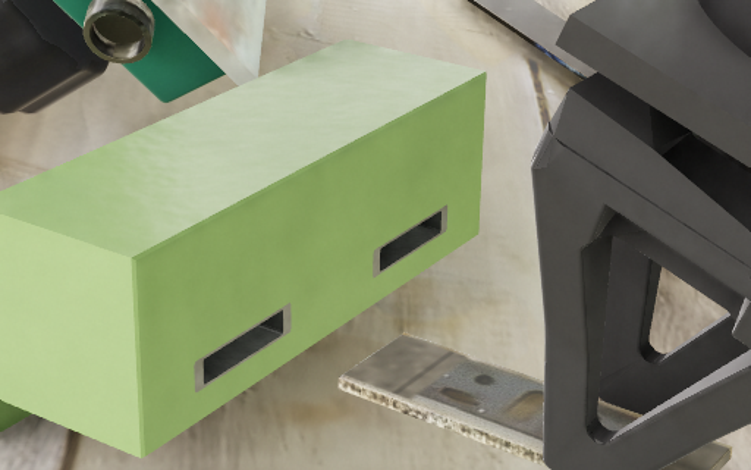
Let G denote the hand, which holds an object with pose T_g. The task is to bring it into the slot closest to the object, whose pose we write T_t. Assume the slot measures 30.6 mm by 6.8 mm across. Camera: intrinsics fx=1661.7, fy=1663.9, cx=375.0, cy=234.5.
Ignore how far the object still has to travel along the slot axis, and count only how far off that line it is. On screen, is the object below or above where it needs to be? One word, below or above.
above
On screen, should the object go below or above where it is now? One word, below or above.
below
